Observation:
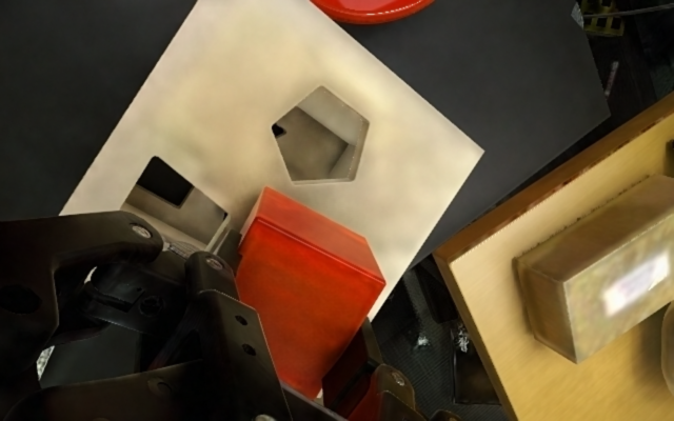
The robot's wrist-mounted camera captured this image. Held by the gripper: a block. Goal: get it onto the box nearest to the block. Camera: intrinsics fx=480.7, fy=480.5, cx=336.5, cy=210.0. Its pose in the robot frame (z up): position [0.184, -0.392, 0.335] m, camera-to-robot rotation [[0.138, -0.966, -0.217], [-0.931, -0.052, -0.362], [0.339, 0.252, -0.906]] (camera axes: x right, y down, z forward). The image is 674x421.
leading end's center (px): (288, 262)
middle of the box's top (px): (285, 204)
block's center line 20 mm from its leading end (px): (288, 281)
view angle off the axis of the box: 20°
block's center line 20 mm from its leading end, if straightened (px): (302, 281)
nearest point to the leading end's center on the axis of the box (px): (292, 211)
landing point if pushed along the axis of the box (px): (282, 253)

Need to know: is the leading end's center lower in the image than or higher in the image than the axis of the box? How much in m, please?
0.0212 m lower

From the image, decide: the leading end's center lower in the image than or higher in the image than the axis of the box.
lower

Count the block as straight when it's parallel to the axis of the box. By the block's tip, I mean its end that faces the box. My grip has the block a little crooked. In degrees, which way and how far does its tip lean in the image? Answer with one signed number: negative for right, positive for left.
-15°

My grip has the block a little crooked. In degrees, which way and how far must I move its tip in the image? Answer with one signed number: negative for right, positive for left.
15°

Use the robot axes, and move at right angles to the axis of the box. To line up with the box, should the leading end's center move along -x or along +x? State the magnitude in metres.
0.0213 m +x

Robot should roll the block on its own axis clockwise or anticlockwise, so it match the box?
clockwise

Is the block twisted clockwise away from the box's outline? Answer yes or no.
No

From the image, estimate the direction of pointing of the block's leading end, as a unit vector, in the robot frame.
[0.02, -0.26, -0.97]

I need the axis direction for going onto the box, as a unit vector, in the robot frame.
[0.00, 0.00, -1.00]

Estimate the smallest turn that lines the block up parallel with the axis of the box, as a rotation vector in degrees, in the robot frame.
[15, 1, 0]
